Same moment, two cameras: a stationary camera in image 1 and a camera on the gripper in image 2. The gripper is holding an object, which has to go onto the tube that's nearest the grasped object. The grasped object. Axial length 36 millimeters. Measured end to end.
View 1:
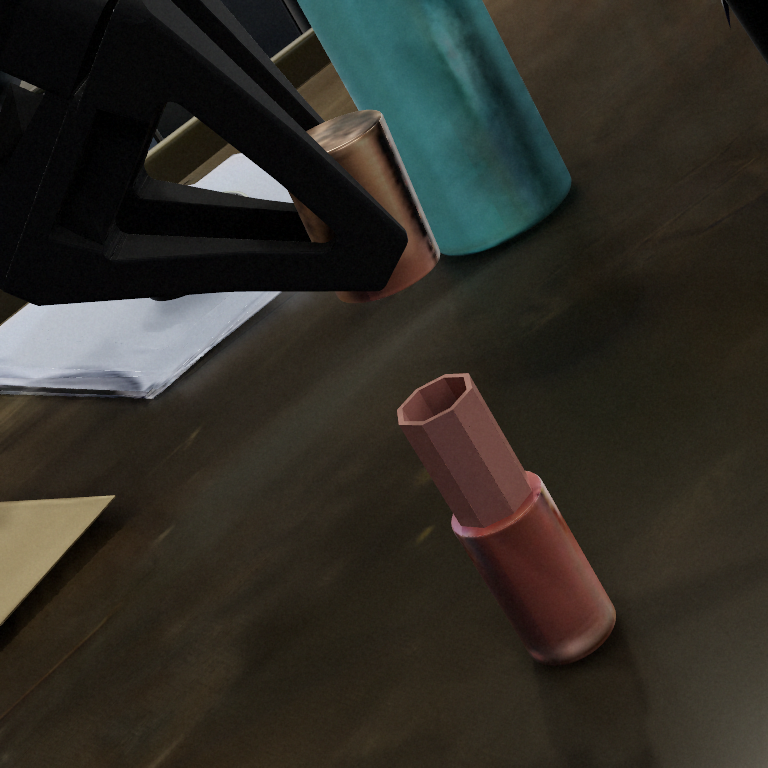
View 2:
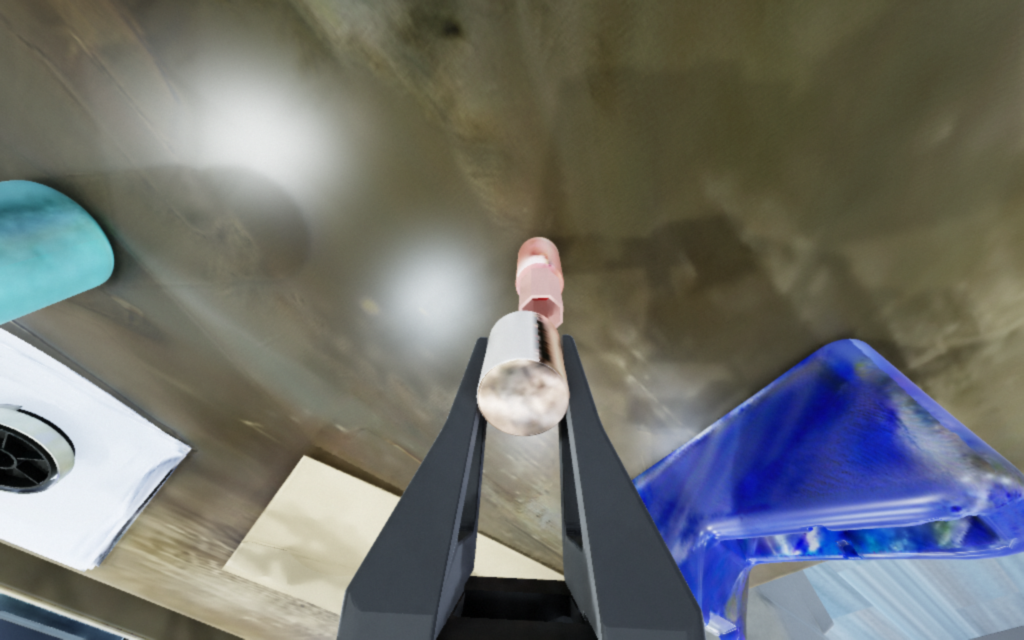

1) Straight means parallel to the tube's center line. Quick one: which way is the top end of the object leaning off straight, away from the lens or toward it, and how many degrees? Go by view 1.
Toward the lens, 2°
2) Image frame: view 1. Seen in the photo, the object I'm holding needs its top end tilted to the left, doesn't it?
Yes
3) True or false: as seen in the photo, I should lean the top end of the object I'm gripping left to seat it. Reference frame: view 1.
True
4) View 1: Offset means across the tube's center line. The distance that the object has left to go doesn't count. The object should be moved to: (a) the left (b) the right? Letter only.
a
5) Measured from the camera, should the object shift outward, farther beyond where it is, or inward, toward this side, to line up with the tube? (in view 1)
Inward
